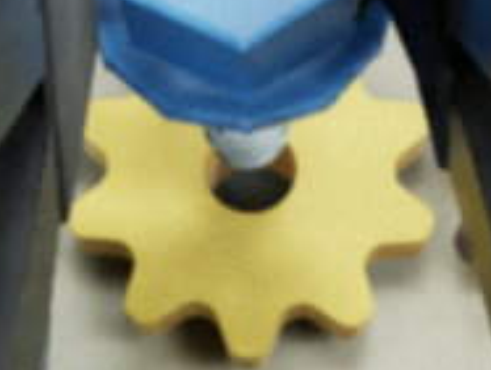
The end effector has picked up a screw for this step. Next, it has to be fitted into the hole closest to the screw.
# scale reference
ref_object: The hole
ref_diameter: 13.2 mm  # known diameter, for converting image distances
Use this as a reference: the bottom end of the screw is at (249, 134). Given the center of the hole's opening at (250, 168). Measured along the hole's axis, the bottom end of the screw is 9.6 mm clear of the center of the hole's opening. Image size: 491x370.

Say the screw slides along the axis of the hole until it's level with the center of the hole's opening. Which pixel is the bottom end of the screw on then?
(250, 157)
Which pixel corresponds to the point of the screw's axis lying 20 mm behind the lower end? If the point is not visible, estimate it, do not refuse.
(246, 78)
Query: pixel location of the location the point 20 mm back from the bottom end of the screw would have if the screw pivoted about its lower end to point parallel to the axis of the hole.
(247, 80)
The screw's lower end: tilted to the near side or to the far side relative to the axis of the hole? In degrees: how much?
1 degree to the near side
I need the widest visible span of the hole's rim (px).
92
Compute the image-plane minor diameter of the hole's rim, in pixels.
87
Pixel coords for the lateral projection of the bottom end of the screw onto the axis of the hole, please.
(249, 146)
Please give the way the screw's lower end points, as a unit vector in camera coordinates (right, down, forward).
[0.04, 0.40, 0.92]
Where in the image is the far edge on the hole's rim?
(248, 125)
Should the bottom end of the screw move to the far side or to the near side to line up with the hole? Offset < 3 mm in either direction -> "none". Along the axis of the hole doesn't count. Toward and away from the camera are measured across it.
none
